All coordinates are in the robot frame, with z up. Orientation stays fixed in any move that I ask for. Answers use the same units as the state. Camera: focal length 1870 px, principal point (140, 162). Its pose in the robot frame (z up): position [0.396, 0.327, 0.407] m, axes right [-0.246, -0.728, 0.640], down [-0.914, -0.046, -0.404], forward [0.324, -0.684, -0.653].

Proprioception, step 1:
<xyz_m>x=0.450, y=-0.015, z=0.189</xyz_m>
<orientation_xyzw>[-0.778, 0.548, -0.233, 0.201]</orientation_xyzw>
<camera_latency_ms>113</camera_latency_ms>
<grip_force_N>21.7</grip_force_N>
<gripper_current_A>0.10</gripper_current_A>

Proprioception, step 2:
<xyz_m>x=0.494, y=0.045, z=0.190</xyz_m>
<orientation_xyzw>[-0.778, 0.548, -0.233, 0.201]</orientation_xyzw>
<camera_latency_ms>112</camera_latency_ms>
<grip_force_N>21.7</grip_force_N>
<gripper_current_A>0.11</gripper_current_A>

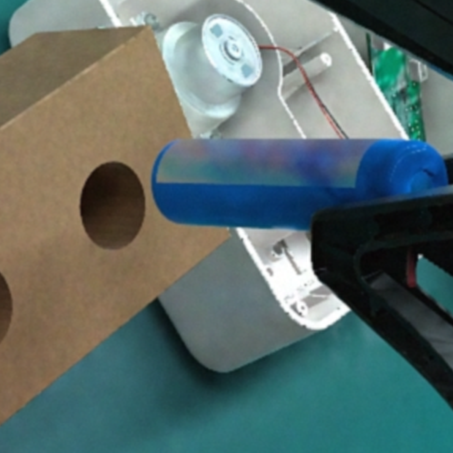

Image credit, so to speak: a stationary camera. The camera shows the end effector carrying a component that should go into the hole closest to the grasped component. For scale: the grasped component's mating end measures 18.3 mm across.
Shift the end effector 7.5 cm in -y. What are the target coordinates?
x=0.494, y=-0.030, z=0.190

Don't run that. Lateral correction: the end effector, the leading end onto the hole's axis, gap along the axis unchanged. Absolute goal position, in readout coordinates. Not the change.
x=0.489, y=0.041, z=0.188
